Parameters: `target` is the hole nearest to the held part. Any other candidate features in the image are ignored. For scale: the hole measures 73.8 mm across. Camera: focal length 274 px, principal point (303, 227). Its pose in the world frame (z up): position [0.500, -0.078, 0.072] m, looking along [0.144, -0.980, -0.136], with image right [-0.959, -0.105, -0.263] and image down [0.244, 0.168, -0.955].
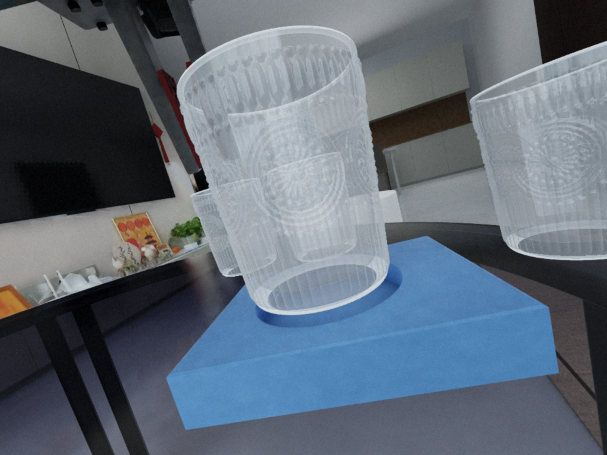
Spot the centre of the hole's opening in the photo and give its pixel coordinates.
(326, 286)
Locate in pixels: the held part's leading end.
(321, 284)
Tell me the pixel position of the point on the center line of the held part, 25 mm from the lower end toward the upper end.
(308, 235)
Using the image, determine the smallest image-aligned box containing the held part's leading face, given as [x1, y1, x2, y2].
[258, 261, 386, 317]
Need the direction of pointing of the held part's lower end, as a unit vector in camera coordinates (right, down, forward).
[0.25, 0.96, 0.13]
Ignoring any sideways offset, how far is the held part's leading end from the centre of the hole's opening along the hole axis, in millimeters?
3 mm
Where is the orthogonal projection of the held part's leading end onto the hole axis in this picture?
(325, 281)
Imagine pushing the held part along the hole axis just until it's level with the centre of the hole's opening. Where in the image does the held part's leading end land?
(322, 289)
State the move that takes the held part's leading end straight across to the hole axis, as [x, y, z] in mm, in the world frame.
[-1.9, -2.9, 0.0]
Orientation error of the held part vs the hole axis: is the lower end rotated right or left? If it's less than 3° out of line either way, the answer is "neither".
neither
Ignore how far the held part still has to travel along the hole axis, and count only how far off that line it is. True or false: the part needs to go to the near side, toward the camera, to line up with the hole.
False
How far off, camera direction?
3 mm too close to the camera.
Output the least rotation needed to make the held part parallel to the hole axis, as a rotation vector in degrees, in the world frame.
[0, 1, 0]
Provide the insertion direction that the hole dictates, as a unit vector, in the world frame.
[0.00, 0.00, -1.00]
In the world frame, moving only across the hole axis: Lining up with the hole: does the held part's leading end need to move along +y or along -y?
-y
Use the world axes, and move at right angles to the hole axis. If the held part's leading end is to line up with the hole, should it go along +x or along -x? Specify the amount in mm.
2 mm -x
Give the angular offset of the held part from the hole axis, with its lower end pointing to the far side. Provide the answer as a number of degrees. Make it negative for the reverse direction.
0
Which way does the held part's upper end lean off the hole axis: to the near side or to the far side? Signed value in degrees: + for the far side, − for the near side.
0
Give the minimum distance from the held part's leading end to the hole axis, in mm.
3
